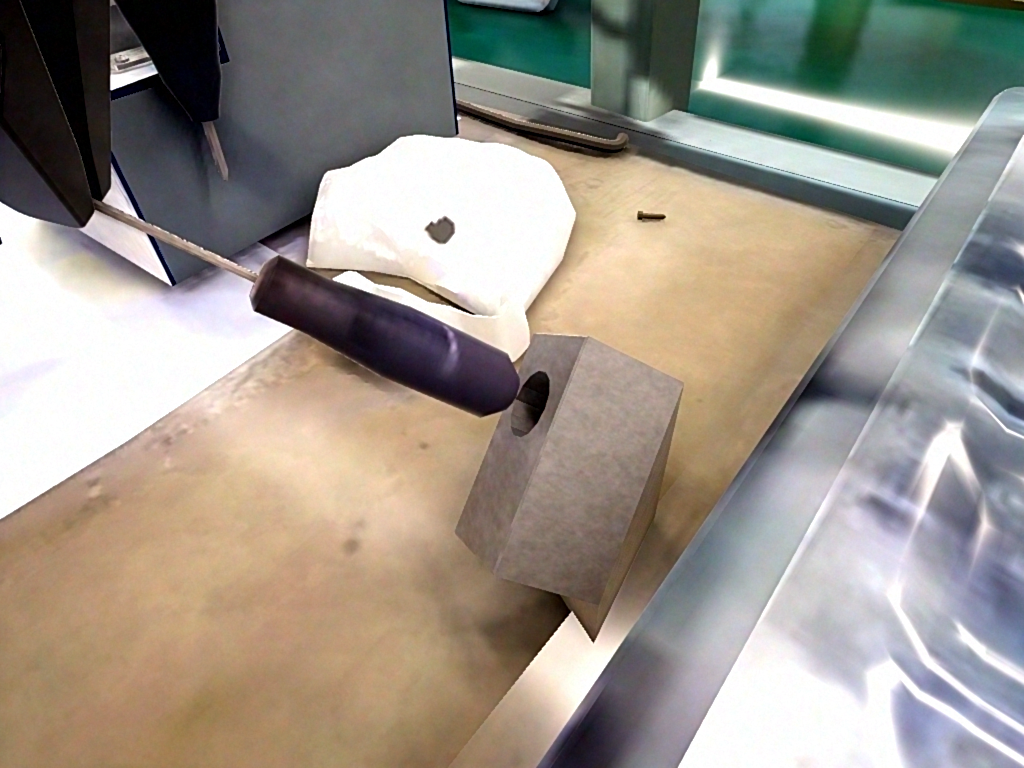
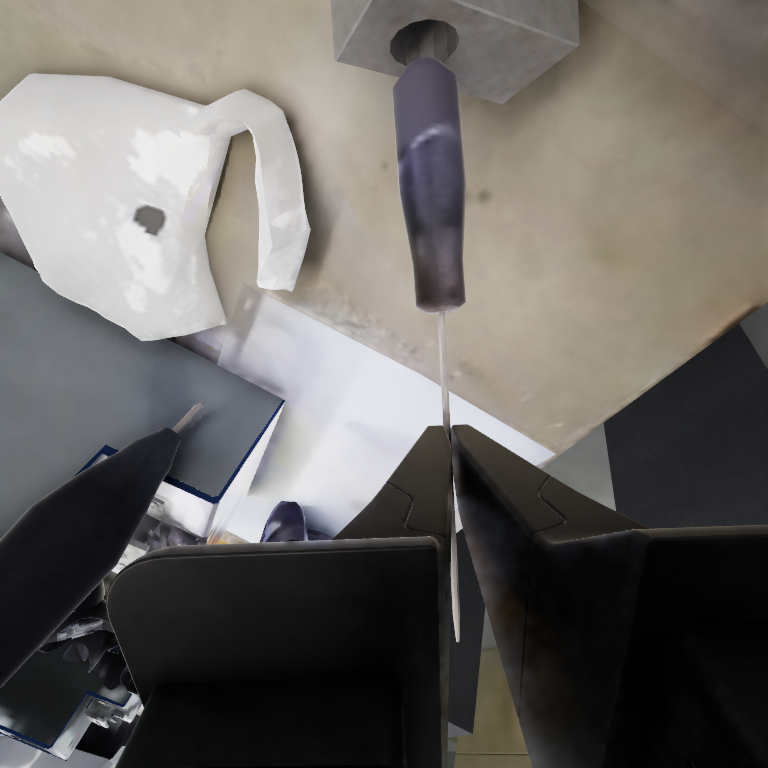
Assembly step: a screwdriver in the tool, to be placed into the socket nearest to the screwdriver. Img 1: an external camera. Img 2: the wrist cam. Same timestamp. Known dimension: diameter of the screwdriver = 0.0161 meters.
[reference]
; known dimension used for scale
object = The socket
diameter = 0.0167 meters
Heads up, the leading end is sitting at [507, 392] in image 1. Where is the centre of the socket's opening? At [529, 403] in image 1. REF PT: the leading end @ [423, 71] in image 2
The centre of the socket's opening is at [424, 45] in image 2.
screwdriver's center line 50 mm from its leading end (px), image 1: [296, 296]
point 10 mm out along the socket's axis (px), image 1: [492, 388]
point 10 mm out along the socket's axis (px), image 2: [426, 88]
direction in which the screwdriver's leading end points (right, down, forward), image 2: [-0.07, -1.00, 0.01]
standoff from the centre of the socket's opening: 6.2 mm
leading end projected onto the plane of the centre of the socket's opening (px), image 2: [422, 44]
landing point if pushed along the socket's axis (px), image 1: [530, 401]
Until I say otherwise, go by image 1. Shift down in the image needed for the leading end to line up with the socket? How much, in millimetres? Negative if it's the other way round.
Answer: 0.5
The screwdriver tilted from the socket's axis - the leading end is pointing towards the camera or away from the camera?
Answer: away
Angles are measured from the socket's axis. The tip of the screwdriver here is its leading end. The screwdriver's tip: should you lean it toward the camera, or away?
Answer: toward
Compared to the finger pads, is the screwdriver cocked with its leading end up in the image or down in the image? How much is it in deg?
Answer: up, 1°
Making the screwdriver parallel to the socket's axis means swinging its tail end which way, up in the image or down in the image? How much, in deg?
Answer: down, 1°
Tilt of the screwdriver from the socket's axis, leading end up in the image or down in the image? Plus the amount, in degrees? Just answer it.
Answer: down, 1°
